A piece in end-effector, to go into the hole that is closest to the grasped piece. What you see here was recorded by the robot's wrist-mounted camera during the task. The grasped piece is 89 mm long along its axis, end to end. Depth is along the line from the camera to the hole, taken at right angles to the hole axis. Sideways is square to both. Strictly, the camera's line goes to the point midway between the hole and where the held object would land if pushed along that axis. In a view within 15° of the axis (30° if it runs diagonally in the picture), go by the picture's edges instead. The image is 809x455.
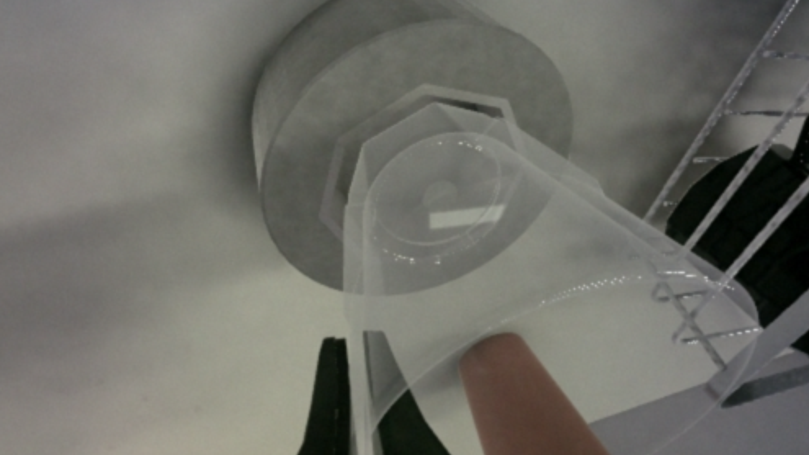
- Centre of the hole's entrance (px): (428, 188)
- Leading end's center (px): (437, 190)
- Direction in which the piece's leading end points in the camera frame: [-0.22, -0.59, 0.77]
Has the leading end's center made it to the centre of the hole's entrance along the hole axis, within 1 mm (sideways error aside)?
No
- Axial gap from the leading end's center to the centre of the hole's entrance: 11.0 mm
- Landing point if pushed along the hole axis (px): (426, 173)
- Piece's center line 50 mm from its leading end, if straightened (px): (500, 297)
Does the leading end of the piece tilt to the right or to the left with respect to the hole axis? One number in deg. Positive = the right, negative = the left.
+2
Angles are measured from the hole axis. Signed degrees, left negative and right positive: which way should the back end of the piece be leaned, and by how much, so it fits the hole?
+2°
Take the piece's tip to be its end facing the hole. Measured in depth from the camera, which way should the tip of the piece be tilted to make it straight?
Toward the camera
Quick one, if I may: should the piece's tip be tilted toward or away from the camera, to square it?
Toward
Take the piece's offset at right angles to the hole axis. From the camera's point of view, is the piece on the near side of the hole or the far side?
The near side.
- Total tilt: 6 degrees
